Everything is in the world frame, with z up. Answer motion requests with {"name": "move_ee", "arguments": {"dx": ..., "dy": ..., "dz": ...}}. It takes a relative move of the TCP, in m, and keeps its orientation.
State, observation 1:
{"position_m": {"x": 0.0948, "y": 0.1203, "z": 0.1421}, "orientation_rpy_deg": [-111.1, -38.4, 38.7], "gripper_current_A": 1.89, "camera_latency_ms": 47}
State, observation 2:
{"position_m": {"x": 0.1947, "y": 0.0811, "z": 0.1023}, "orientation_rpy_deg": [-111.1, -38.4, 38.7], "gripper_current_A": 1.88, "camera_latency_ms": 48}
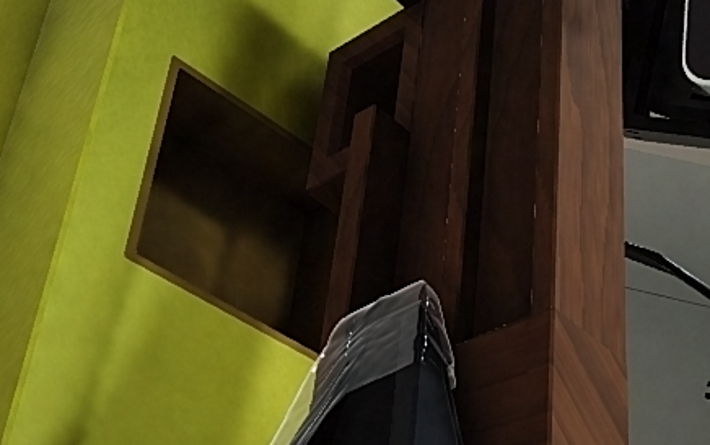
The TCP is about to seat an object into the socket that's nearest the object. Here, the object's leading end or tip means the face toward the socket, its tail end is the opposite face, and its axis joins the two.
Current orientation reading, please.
[-111.1, -38.4, 38.7]
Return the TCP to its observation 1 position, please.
{"name": "move_ee", "arguments": {"dx": -0.0999, "dy": 0.0392, "dz": 0.0398}}
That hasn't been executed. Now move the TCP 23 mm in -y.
{"name": "move_ee", "arguments": {"dx": 0.0000, "dy": -0.0230, "dz": 0.0000}}
